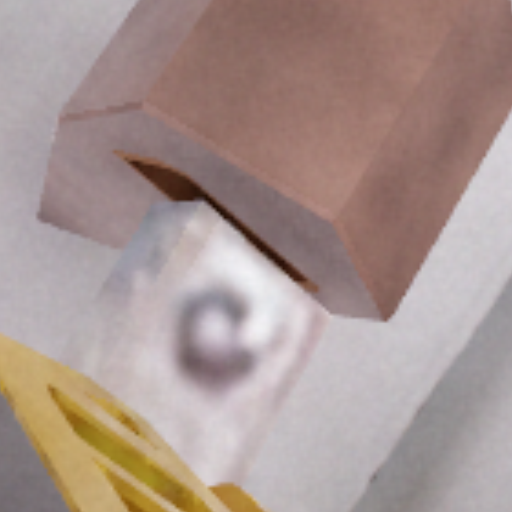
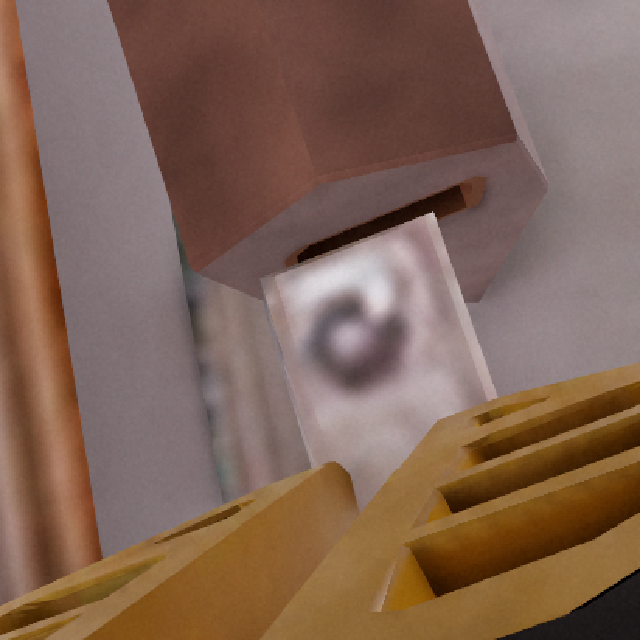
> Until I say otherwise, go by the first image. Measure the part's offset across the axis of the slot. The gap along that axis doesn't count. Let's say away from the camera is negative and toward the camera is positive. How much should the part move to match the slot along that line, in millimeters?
-10.7 mm
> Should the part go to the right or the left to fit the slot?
It should go to the left.
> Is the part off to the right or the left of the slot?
It's off to the right.
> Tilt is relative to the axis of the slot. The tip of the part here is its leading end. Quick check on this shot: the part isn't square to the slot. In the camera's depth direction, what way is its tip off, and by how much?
Away from the camera, 4°
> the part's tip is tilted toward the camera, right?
no
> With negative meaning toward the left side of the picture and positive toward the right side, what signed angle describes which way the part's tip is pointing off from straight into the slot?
-2°
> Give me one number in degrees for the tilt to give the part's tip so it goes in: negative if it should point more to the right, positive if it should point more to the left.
-2°
